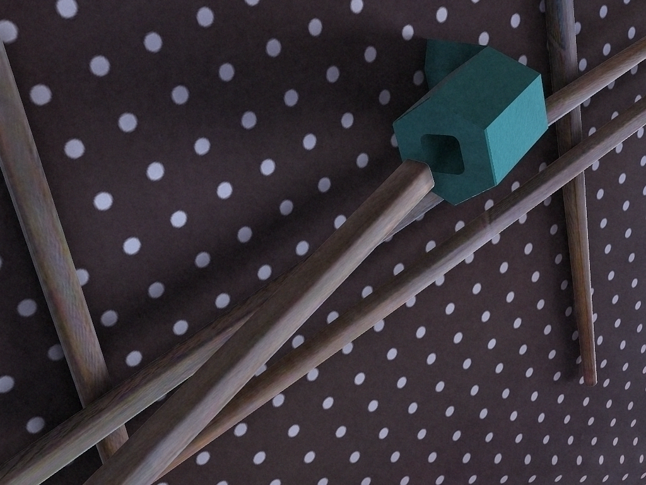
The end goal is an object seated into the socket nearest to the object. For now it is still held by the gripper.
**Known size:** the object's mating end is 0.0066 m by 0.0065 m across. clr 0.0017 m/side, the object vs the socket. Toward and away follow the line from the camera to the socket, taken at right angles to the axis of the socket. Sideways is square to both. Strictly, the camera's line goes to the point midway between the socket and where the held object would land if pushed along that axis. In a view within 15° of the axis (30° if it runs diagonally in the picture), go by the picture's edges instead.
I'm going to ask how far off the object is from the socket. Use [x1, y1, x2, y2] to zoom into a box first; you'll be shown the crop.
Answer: [300, 60, 520, 280]
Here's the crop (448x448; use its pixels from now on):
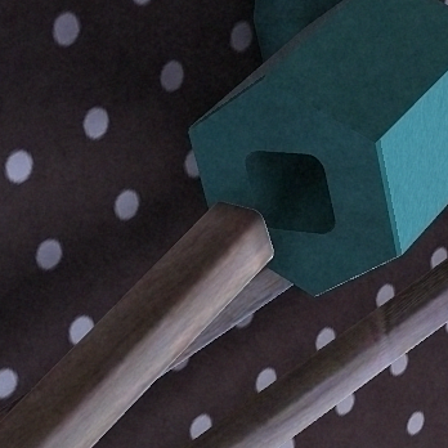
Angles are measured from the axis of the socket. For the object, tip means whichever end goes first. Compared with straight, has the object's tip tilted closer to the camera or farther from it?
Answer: Closer to the camera.
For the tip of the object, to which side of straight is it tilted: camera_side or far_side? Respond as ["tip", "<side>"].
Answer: ["tip", "camera_side"]
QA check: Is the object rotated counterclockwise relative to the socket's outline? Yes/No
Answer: No
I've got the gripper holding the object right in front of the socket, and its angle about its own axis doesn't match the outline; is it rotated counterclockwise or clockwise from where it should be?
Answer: It's rotated 3° clockwise from where it should be.
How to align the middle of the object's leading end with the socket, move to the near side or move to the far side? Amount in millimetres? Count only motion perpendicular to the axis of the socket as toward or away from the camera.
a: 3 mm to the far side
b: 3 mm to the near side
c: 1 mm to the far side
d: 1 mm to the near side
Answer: a
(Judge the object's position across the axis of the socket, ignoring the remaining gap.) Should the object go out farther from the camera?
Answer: Yes
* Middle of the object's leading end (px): (246, 227)
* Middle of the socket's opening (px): (289, 192)
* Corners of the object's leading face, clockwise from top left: (214, 196), (263, 209), (278, 257), (230, 244)
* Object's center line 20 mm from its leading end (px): (123, 352)
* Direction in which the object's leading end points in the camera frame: [0.65, -0.65, 0.40]
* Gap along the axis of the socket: 11 mm
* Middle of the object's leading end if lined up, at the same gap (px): (235, 245)
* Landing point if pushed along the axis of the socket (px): (302, 173)
